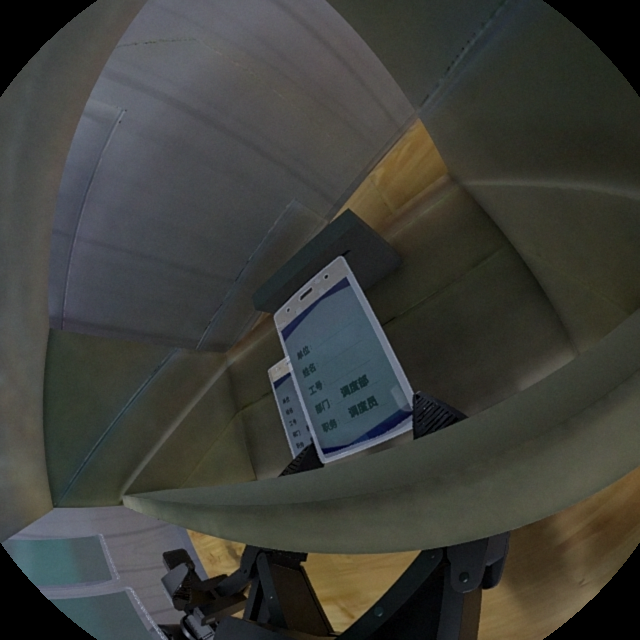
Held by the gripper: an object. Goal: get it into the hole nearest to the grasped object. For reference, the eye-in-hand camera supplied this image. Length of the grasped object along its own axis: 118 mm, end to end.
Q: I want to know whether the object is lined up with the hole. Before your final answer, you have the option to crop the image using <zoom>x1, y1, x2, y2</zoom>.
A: <zoom>180, 190, 490, 500</zoom>
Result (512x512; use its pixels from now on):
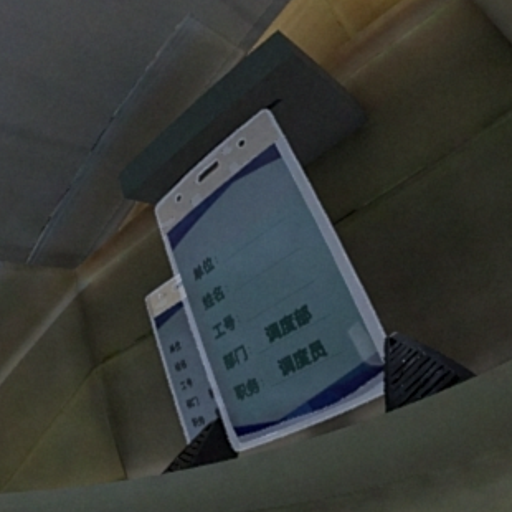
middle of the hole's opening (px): [219, 147]
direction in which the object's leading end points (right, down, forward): [-0.33, -0.81, 0.48]
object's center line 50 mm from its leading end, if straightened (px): [240, 261]
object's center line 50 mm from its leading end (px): [243, 257]

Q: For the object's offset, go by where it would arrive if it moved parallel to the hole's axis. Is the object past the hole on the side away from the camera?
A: No
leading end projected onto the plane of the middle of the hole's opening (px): [198, 142]
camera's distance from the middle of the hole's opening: 21.0 cm

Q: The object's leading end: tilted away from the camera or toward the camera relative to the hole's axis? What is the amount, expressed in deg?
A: away, 3°

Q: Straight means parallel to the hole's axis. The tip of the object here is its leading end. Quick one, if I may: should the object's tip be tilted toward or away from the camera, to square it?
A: Toward
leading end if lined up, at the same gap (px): [225, 164]

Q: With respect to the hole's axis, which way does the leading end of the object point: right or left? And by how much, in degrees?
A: left, 2°

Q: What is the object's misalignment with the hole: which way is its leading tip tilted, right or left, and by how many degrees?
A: Left, 2 degrees
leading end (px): [204, 160]
